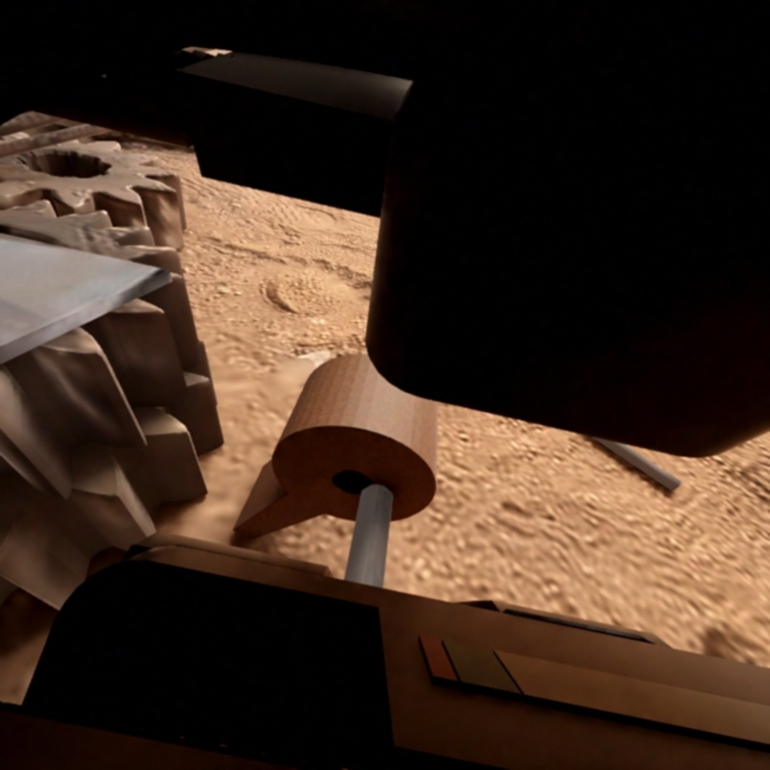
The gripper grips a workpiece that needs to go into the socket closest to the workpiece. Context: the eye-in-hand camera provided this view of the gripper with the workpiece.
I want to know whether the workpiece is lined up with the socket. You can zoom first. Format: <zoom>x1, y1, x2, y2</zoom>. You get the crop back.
<zoom>270, 440, 490, 660</zoom>
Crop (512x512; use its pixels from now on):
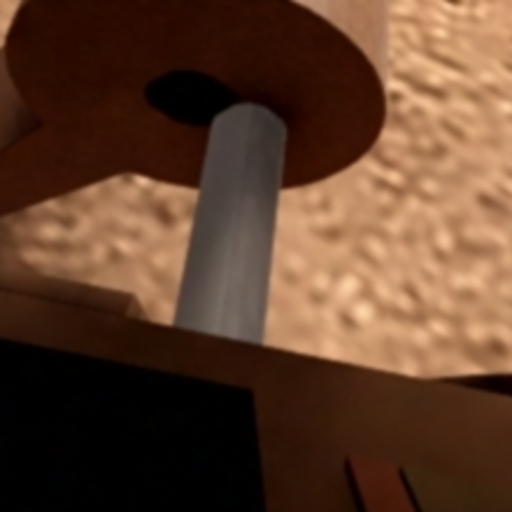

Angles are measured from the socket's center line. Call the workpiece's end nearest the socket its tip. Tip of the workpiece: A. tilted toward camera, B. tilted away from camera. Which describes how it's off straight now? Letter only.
B

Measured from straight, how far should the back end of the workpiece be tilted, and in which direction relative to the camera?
8°, away from the camera

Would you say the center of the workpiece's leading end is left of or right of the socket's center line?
right

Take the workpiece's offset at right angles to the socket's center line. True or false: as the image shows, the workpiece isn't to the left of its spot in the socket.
True

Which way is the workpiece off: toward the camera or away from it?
Away from the camera, 3.9 mm.

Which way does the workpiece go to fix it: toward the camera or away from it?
Toward the camera, 3.9 mm.
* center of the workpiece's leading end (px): (248, 128)
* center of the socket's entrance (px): (192, 99)
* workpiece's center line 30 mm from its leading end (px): (221, 308)
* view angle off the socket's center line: 59 degrees
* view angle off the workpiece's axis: 52 degrees
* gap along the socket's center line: 1.0 mm
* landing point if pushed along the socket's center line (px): (249, 123)
